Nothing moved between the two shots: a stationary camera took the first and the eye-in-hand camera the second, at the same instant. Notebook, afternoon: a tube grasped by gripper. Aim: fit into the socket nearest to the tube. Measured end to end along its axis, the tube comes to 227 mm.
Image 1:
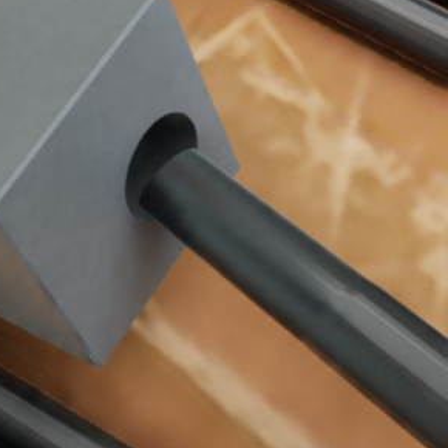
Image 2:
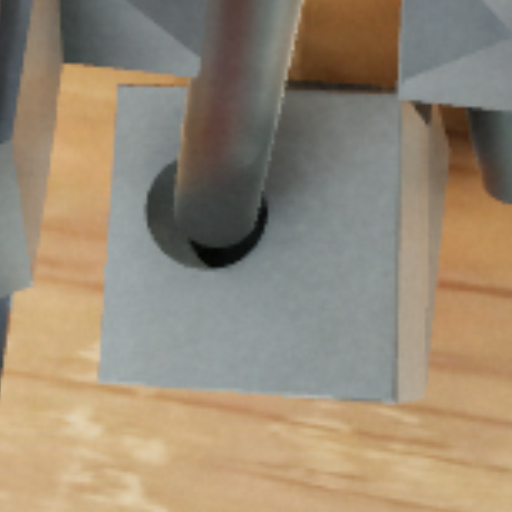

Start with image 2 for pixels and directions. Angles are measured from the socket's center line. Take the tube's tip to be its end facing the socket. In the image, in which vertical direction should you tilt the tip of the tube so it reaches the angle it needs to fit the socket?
Up
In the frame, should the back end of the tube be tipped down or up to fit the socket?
down
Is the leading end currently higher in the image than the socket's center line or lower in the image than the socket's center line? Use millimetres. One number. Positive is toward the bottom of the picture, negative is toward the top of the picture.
0.4
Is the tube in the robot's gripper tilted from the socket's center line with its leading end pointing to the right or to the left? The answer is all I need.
left
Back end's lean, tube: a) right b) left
a
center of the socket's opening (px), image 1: (162, 167)
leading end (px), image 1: (168, 179)
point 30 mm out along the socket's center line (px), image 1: (369, 230)
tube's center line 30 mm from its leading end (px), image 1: (348, 322)
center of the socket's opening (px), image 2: (205, 210)
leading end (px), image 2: (215, 211)
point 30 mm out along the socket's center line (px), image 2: (157, 192)
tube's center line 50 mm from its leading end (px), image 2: (240, 49)
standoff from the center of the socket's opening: 2.2 mm
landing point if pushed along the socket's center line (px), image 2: (218, 212)
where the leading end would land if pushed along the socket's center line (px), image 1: (155, 175)
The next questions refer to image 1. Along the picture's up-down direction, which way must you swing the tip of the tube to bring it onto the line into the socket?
Downward
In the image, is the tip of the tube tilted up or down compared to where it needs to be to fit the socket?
up
